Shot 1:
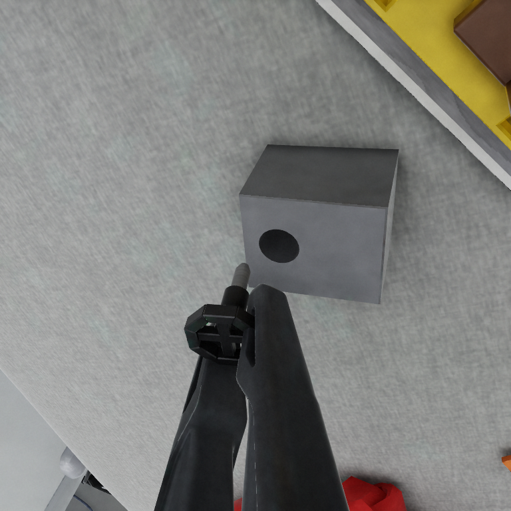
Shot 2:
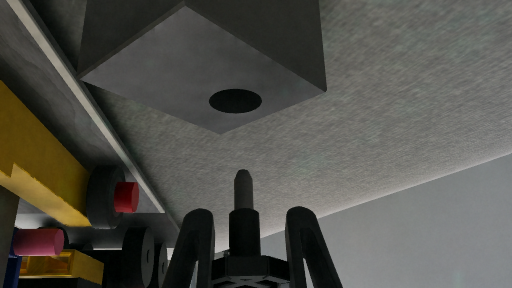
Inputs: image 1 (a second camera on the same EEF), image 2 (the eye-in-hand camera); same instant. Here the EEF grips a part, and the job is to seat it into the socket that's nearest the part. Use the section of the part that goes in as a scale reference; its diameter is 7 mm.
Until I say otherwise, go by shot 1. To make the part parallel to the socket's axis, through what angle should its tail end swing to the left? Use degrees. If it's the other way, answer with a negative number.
8
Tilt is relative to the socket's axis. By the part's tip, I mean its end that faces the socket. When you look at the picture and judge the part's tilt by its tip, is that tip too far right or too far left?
The tip is too far left.
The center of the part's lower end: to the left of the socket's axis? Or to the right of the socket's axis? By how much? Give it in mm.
left, 7.1 mm
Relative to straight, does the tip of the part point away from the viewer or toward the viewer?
toward
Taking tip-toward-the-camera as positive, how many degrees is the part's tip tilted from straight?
3 degrees
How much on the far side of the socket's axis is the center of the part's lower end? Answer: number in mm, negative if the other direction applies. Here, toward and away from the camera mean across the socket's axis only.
-0.9
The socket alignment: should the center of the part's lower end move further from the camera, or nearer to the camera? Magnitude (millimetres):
further, 0.9 mm
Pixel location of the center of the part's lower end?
[244, 265]
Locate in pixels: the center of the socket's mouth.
[278, 246]
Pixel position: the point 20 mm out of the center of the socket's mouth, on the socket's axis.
[261, 288]
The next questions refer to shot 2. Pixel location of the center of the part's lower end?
[243, 170]
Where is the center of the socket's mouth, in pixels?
[235, 101]
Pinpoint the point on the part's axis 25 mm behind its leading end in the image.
[245, 274]
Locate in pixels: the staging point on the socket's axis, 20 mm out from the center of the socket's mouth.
[236, 180]
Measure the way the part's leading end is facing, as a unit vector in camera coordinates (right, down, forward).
[-0.03, -0.86, 0.51]
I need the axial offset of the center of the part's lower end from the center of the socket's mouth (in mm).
15.3 mm
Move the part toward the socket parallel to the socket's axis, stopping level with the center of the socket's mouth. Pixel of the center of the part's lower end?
[242, 114]
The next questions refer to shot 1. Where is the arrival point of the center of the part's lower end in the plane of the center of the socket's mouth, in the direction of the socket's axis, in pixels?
[258, 235]
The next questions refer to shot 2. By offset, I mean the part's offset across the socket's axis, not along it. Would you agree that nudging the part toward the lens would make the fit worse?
No
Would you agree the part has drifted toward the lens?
No
